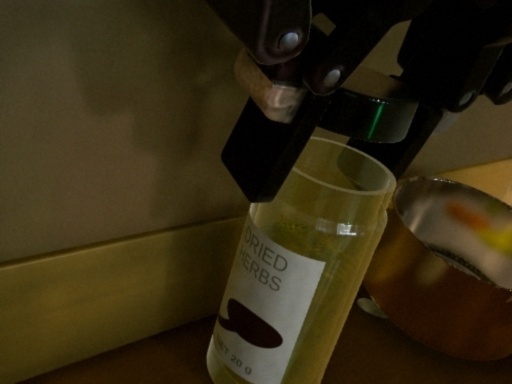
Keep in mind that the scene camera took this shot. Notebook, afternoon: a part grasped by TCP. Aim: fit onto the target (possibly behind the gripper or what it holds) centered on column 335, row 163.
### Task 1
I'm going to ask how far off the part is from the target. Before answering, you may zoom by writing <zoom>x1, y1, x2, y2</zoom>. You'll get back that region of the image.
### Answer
<zoom>170, 10, 450, 290</zoom>
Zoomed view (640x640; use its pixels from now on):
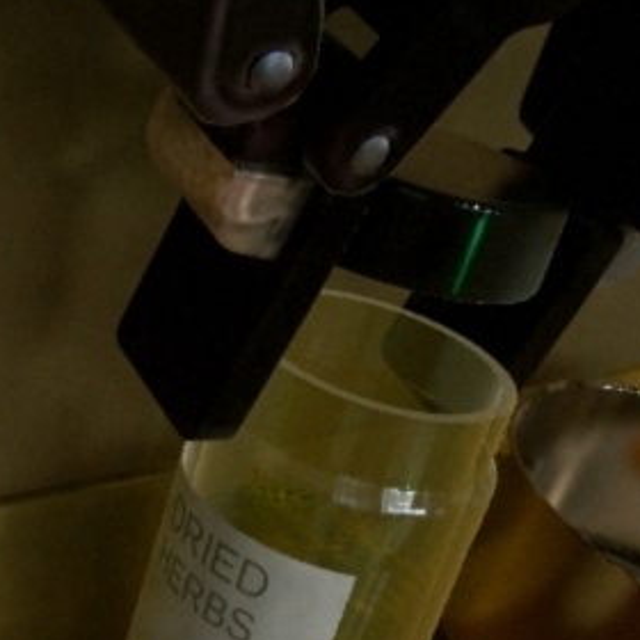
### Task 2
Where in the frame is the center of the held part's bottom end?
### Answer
(377, 232)
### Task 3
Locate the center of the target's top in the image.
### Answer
(377, 349)
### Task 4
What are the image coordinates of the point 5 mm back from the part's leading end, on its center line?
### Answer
(390, 196)
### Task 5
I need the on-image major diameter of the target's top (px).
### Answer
292 px
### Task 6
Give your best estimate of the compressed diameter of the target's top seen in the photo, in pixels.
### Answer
103 px
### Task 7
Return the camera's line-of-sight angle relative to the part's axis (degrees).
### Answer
76°
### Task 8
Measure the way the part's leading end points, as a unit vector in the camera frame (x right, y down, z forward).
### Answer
[-0.28, 0.87, 0.41]
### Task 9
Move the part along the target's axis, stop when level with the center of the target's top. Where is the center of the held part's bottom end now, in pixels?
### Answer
(346, 323)
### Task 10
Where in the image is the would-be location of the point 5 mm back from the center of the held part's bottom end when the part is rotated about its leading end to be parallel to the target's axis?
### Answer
(389, 196)
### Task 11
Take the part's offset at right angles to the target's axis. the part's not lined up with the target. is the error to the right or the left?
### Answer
to the left
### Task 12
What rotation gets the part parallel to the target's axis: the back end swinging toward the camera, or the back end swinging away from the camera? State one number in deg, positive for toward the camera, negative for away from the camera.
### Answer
2
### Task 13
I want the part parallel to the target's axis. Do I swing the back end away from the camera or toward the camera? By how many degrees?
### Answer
Toward, 2°
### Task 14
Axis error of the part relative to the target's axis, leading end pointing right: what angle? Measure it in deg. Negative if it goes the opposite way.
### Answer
-1
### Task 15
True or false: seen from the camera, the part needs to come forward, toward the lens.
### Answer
True
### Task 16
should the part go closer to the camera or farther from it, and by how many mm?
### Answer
closer to the camera, 5.8 mm
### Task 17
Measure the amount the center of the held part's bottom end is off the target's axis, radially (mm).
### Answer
7.7 mm
